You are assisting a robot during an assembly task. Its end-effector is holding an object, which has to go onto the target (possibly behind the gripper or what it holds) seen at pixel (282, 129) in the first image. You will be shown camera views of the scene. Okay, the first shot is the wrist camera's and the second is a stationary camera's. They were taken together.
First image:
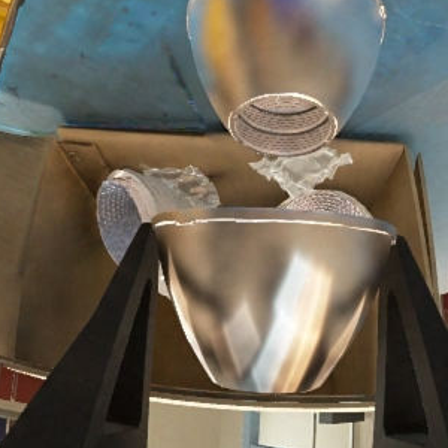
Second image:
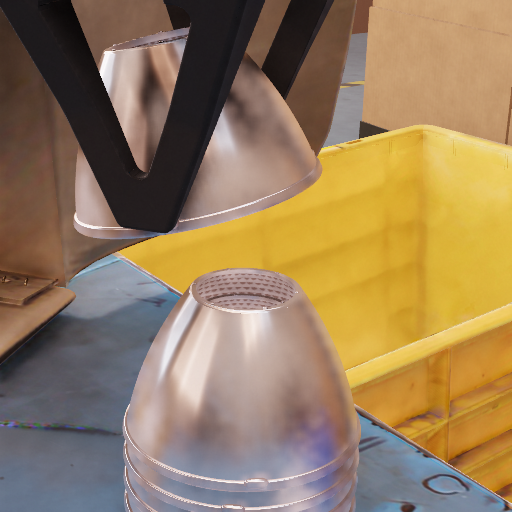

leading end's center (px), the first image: (273, 230)
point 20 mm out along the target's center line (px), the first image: (280, 189)
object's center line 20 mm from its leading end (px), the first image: (270, 297)
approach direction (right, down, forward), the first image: [0.04, -0.86, 0.51]
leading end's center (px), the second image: (198, 195)
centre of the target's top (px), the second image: (245, 288)
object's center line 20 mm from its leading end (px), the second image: (182, 126)
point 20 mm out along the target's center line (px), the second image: (247, 222)
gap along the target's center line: 26 mm
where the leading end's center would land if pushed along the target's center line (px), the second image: (197, 279)
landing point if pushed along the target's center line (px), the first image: (276, 155)
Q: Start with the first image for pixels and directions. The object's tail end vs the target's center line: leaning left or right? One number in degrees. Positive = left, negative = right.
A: 0
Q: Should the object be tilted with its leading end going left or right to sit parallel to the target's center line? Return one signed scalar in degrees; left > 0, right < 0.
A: 0
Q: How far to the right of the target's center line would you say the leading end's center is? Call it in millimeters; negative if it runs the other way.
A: -2
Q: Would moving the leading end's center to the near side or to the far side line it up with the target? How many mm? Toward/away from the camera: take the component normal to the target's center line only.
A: near side, 15 mm
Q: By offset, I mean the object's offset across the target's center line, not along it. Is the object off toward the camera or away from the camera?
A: away from the camera
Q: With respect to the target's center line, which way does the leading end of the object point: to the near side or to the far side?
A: near side
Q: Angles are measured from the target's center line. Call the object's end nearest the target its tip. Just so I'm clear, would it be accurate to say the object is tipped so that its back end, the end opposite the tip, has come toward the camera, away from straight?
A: No
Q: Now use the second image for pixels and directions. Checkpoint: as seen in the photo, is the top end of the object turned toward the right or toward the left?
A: left
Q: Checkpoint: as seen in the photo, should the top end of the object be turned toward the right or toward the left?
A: right
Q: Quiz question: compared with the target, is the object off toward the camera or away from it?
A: Away from it
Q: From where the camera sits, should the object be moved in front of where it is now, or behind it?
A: in front
